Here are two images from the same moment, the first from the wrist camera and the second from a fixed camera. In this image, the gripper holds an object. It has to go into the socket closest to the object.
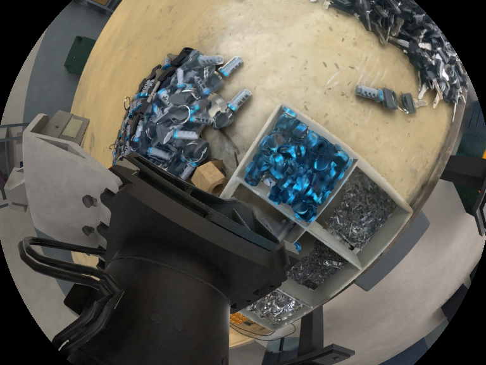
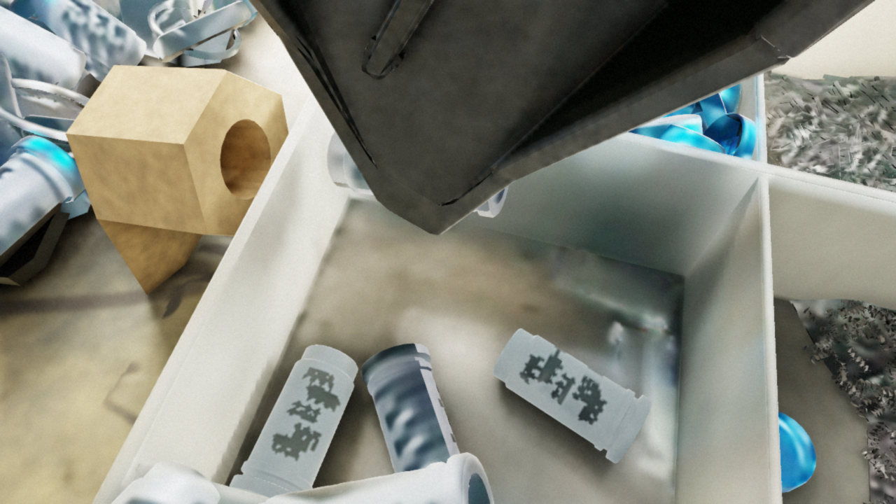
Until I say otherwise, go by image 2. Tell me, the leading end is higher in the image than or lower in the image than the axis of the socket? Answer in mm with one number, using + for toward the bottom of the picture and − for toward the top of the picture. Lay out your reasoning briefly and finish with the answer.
Leading end at [342, 155], socket at [246, 159]
Gap along the axis ≈ 19.9 mm
Pushed straight in, it lands at [251, 147]
Its miss has a component of 13.0 px toward the top of the picture
Scale that way ≈ 5.25 px/mm
Offset = 13.0 / 5.25 = 2.5 mm
=> -2.5

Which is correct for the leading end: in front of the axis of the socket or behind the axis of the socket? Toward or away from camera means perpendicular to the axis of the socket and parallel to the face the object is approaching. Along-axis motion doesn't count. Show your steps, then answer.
Image 2: leading end at [342, 155], socket at [246, 159]
Image 1: leading end at [229, 200], socket at [217, 189]
Let g be the gap along the axis, d the offset away from image 2's camera, and s the offset downward in image 2
s ≈ -2.5 mm
In image 2 it looks 16.4 mm out along the axis: 0.79 g + 0.61 d + 0.01 s = 16.4
In image 1 it looks 1.9 mm across the axis (right is positive): 0.95 d - 0.32 s = 1.9
Solving: g = 19.9 mm, d = 1.2 mm
=> Behind

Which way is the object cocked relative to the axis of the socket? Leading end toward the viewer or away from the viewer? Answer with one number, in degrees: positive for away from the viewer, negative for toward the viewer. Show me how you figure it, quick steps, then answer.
If it were straight, the object would be seen about 60° from end-on
It's seen about 61° from end-on
Its back end leans 61 - 60 = 1° away from the viewer, so its leading end points toward the viewer
=> -1

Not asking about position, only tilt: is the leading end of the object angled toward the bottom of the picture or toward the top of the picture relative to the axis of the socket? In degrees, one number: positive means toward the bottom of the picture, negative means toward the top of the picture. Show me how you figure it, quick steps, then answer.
Leading end at [342, 155]
10 mm back along its center line: [391, 161]
If it were straight, that would be at [391, 159]
The difference has a component of 1.9 px toward the bottom of the picture
At about 5.69 px/mm, that's 1.9 / 5.69 = 0.3 mm
Its back end leans asin(0.3 / 10) = 2° that way, so its leading end points toward the top of the picture
=> -2

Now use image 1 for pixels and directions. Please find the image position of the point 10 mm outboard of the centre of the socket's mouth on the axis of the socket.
[223, 195]

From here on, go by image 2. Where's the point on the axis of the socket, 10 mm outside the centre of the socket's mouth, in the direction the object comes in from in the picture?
[291, 164]

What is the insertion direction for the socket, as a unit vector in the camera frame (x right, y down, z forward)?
[-0.93, -0.13, 0.33]

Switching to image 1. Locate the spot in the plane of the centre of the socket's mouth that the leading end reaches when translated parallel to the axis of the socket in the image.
[218, 187]

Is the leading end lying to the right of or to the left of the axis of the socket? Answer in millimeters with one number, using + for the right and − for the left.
+1.9

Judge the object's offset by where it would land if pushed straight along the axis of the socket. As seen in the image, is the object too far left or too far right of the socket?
Too far right
